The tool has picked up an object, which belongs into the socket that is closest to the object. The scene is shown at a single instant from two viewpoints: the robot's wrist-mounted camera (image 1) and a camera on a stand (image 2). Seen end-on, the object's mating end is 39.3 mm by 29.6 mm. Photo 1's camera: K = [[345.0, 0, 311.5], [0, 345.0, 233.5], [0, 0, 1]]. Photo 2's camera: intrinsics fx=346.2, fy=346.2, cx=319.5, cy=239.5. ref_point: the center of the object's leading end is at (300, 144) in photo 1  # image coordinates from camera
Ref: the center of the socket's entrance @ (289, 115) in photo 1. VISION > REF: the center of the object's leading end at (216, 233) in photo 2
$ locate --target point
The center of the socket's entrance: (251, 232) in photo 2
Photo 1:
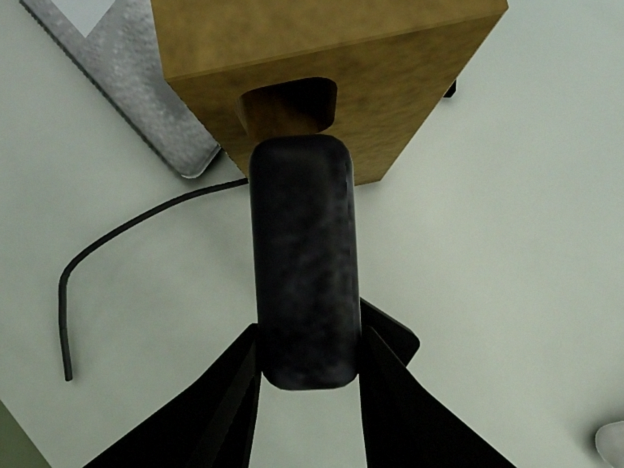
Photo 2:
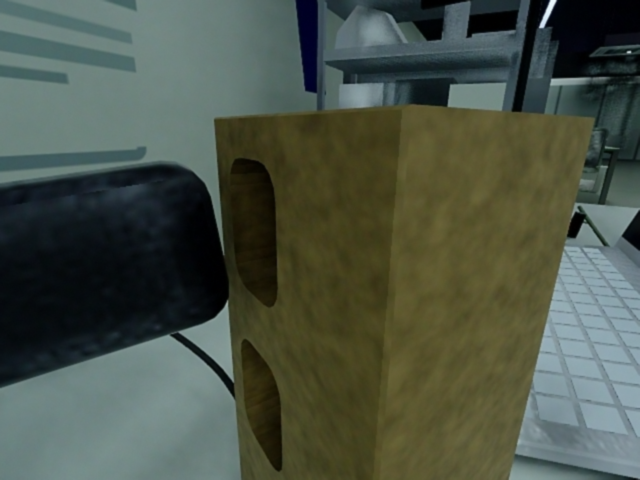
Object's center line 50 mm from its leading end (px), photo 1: (308, 303)
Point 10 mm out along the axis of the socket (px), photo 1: (295, 145)
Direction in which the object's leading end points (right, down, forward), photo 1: [-0.05, -1.00, -0.04]
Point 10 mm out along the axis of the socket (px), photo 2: (216, 237)
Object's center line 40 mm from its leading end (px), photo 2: (30, 276)
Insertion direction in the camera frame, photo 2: [0.83, -0.16, 0.53]
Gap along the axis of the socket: 10 mm
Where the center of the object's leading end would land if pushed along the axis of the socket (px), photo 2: (254, 228)
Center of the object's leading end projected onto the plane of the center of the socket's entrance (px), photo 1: (294, 112)
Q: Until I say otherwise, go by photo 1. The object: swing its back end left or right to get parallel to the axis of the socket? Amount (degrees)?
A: Right, 9°
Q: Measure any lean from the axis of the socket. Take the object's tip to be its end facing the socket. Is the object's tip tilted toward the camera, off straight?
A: Yes.
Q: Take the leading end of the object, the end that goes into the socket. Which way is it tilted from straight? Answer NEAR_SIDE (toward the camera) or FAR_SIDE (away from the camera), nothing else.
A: NEAR_SIDE
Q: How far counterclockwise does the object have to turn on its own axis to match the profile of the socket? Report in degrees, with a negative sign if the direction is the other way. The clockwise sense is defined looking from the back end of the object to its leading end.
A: -1
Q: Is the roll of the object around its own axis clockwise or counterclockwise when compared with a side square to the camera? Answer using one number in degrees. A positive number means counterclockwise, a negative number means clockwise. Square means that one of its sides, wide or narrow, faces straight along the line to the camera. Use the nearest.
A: 2
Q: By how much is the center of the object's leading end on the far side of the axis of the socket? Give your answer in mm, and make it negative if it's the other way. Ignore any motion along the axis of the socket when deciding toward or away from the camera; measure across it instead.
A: -2
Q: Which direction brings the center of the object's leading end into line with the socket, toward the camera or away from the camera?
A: Away
